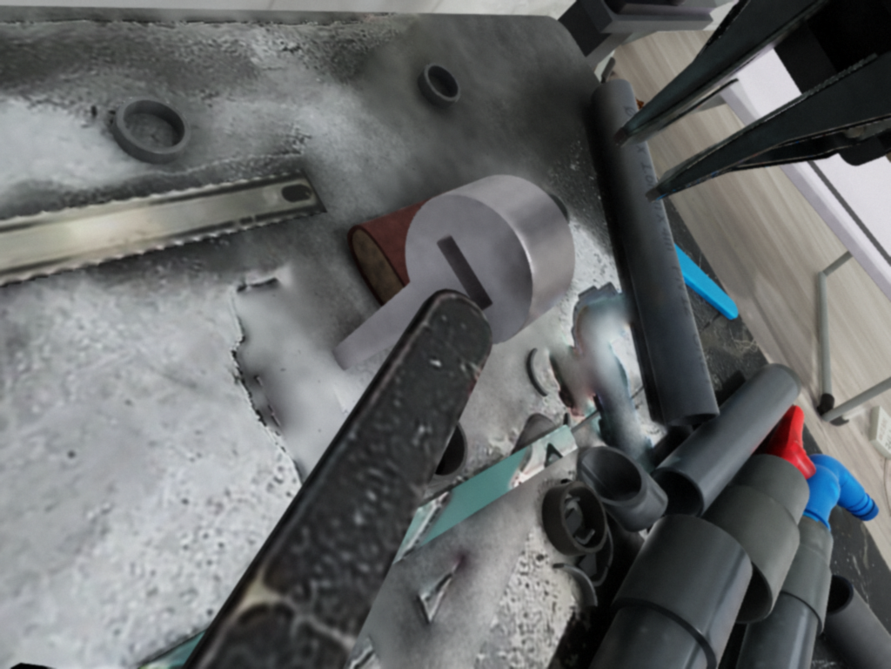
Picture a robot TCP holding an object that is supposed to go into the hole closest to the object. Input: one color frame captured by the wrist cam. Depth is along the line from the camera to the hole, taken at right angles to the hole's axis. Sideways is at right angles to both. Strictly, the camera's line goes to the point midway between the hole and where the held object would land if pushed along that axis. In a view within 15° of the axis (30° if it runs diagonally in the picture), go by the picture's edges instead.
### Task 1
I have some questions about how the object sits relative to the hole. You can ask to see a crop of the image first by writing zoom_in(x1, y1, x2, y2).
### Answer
zoom_in(250, 150, 700, 600)
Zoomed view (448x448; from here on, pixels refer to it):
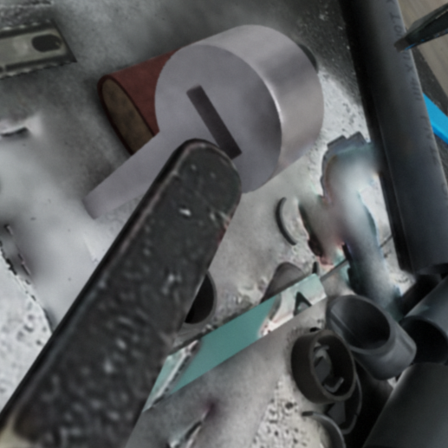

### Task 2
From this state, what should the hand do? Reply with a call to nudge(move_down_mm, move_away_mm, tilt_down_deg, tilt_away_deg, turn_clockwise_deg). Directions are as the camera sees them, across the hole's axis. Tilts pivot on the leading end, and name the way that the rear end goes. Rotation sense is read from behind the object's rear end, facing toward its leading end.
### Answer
nudge(-7.7, 3.6, -18, 8, 3)
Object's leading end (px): [219, 154]
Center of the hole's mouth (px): [213, 122]
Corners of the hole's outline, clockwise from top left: [185, 92], [198, 81], [243, 153], [228, 162]
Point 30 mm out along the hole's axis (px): [136, 165]
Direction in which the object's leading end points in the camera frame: [0.34, -0.59, 0.73]
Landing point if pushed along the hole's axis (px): [237, 143]
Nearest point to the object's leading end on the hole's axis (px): [195, 132]
